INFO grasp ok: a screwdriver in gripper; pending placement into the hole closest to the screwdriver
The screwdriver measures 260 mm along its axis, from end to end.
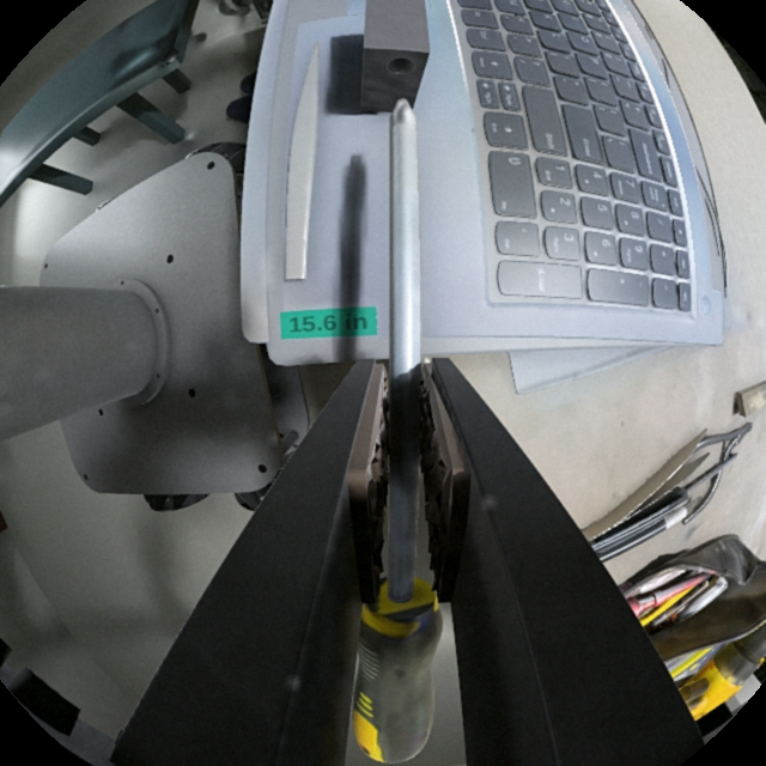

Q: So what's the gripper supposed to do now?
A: Swing the screwdriver's rear end 5 deg farther from the camera, pivoting on its leading end. Move the screwdriver 4.6 mm farther from the camera. Then guide it straight in.
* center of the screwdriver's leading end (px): (402, 99)
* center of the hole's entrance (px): (401, 66)
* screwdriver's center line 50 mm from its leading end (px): (405, 247)
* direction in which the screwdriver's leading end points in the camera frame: [0.00, -1.00, -0.09]
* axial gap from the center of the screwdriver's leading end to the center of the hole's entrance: 19.6 mm
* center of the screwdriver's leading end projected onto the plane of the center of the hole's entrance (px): (401, 57)
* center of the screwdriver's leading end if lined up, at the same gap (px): (402, 107)
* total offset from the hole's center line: 4.6 mm
